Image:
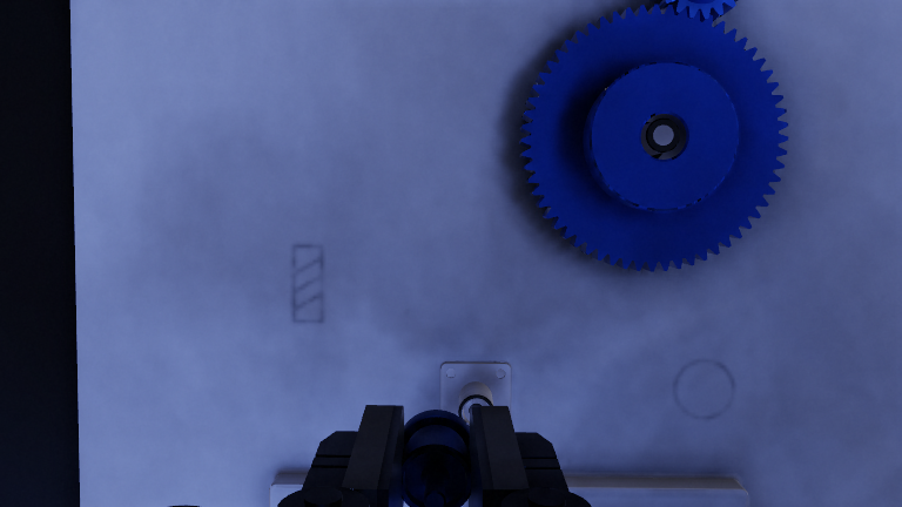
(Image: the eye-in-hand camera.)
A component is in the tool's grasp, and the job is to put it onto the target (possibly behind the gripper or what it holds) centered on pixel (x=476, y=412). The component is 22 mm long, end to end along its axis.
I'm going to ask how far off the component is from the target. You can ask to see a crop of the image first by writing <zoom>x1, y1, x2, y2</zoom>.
<zoom>340, 287, 560, 507</zoom>
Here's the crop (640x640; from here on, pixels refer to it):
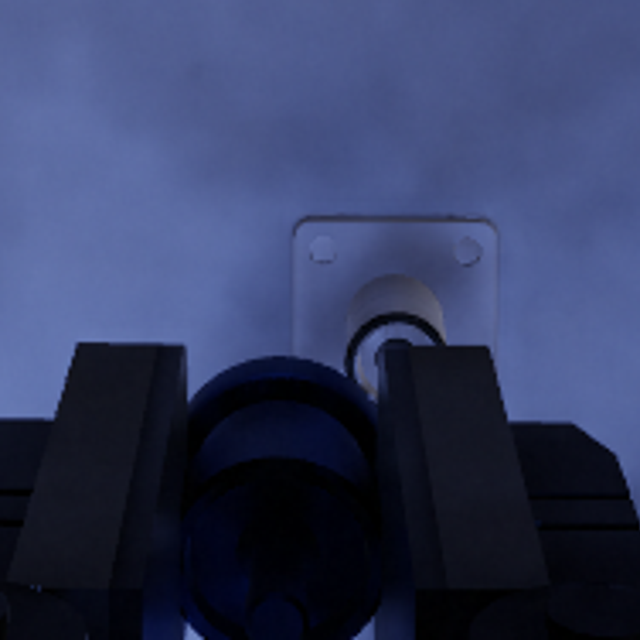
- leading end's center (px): [281, 457]
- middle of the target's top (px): [397, 365]
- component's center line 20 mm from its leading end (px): [276, 603]
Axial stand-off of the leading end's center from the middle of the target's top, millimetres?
Hard to tell when looking along the axis: about 27 to 48 mm. A side view would settle it.
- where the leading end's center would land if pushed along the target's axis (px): [295, 337]
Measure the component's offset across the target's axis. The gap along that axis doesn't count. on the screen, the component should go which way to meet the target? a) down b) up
a
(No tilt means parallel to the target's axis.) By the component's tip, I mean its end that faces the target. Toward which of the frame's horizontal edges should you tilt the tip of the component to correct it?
Toward the bottom edge
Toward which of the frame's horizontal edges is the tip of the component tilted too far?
Toward the top edge
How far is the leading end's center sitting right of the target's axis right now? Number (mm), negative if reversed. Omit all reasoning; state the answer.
-8.2
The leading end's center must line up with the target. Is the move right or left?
right
